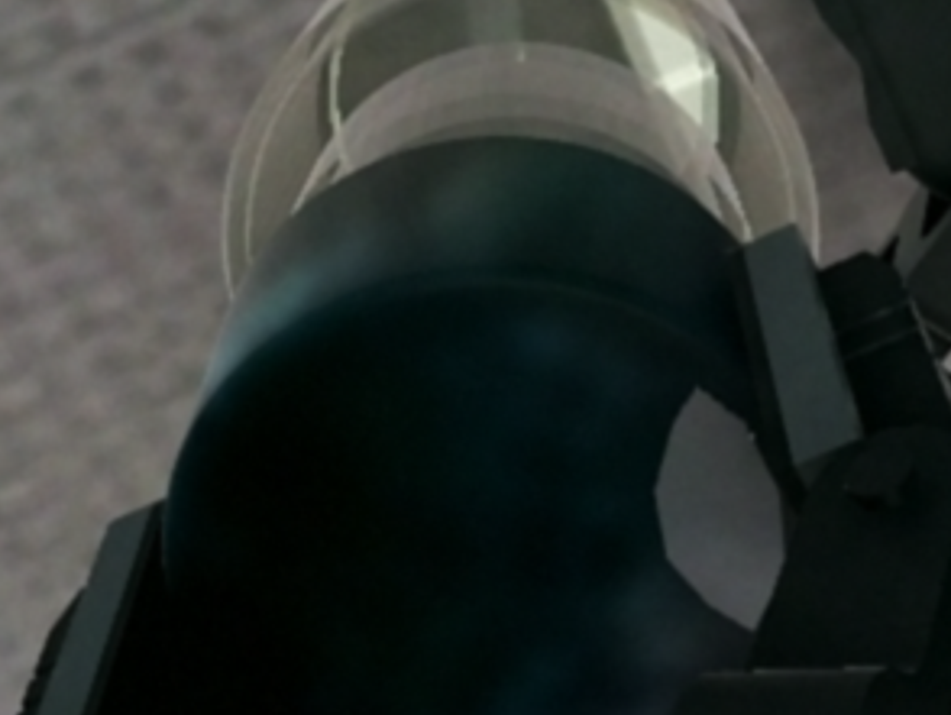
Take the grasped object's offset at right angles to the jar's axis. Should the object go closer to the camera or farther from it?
Closer
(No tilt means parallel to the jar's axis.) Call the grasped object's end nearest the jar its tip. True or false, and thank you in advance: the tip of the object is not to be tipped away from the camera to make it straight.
False
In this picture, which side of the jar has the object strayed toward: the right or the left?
It has strayed toward the left.
